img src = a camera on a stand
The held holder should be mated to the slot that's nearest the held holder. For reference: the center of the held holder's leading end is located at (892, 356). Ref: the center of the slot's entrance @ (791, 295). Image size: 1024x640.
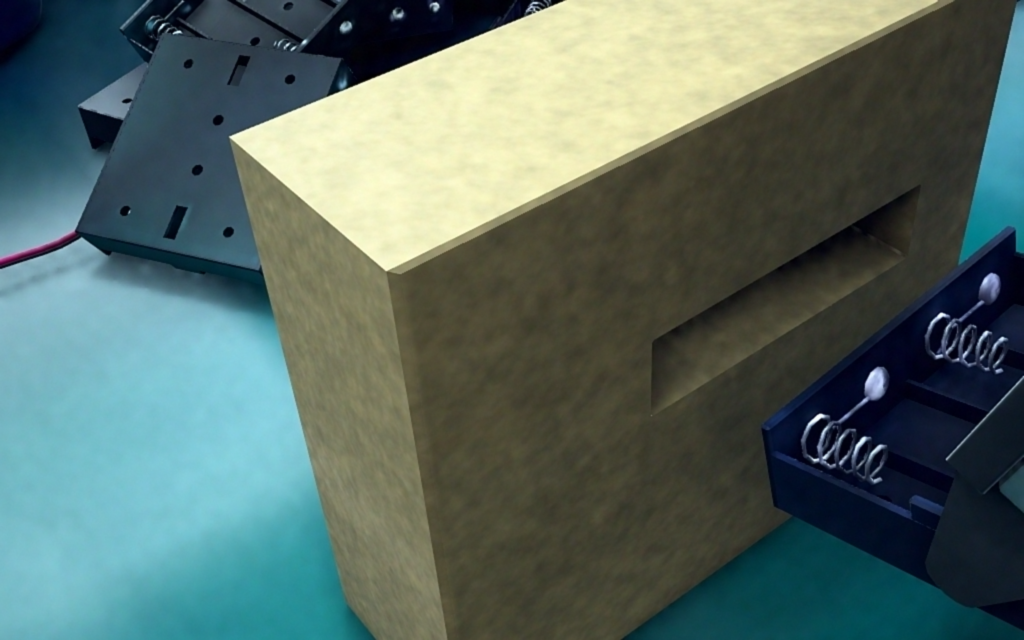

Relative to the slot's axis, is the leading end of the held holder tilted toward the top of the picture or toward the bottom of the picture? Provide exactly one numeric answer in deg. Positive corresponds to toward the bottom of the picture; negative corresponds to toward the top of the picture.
+11
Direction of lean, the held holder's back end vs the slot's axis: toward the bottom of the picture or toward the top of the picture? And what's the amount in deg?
up, 11°
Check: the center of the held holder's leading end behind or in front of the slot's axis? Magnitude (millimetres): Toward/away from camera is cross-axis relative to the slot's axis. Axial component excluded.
in front, 0.4 mm
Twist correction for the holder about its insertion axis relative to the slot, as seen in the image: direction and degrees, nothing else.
clockwise 2°
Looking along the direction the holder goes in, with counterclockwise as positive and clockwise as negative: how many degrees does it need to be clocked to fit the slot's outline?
-2°
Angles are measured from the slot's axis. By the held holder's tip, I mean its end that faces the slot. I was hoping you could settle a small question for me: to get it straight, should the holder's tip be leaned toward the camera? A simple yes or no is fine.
Yes
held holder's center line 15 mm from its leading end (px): (979, 387)
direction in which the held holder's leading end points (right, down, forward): [-0.62, -0.28, 0.73]
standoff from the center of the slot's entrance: 21.1 mm
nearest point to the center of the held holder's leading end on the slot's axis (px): (892, 358)
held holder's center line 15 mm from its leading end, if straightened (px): (973, 407)
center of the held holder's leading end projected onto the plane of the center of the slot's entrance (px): (791, 293)
